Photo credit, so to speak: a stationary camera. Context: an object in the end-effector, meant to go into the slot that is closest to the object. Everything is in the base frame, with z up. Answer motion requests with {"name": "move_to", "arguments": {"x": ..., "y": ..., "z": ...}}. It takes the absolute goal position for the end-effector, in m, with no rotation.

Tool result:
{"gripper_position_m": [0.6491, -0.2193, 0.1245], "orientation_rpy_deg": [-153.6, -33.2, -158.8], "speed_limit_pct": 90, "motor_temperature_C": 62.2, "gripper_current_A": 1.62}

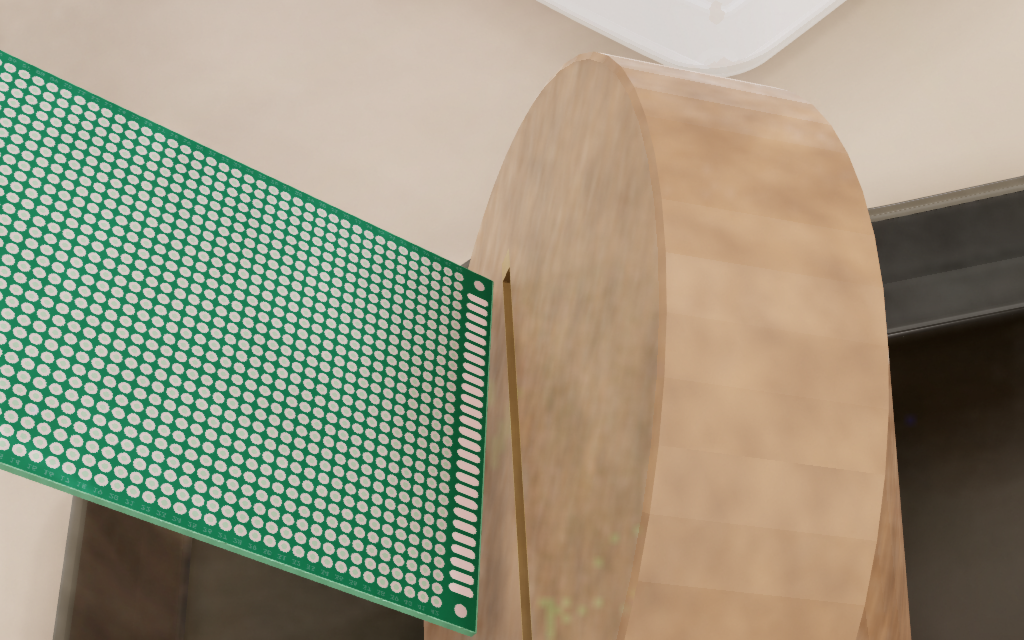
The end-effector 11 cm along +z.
{"name": "move_to", "arguments": {"x": 0.6491, "y": -0.2193, "z": 0.2345}}

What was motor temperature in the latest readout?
62.2 C
